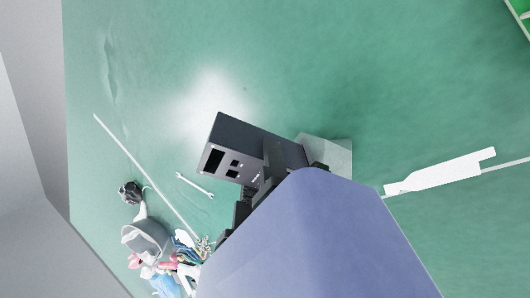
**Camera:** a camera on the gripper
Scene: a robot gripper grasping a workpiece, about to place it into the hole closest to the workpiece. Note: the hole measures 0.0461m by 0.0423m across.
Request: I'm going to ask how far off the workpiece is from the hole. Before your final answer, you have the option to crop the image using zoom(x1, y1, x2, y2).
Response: zoom(170, 120, 330, 280)
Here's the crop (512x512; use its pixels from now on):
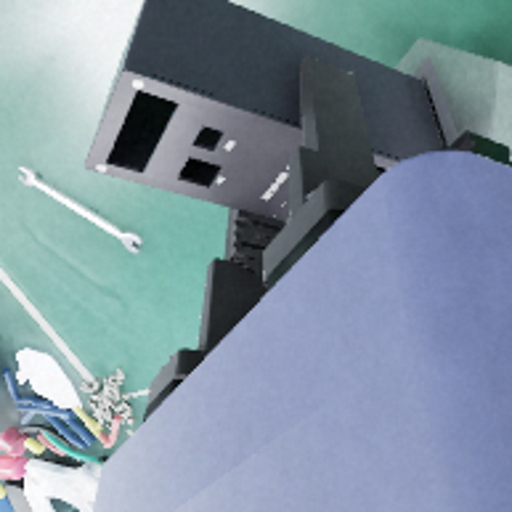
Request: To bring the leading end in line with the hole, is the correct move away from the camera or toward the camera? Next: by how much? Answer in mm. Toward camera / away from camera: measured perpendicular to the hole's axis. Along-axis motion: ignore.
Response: 2.4 mm away
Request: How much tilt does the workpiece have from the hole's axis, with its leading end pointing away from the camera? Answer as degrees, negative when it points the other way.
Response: 0
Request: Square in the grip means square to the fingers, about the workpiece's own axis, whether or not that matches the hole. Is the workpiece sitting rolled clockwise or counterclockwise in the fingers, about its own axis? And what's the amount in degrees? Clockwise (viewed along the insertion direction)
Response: 1 degree clockwise
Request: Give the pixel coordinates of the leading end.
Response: [403, 163]
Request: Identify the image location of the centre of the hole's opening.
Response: [401, 159]
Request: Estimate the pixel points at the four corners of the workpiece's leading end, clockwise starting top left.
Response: [425, 81], [455, 181], [379, 248], [364, 149]
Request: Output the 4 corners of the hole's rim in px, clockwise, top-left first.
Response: [424, 74], [457, 176], [377, 249], [360, 147]
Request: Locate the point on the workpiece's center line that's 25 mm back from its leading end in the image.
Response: [340, 141]
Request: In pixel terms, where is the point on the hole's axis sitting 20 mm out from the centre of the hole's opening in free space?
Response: [352, 142]
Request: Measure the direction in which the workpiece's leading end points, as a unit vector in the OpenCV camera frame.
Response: [0.88, 0.32, 0.35]
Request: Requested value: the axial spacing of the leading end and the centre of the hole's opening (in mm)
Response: 0.4
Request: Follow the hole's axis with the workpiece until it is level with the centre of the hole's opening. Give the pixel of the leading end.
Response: [404, 163]
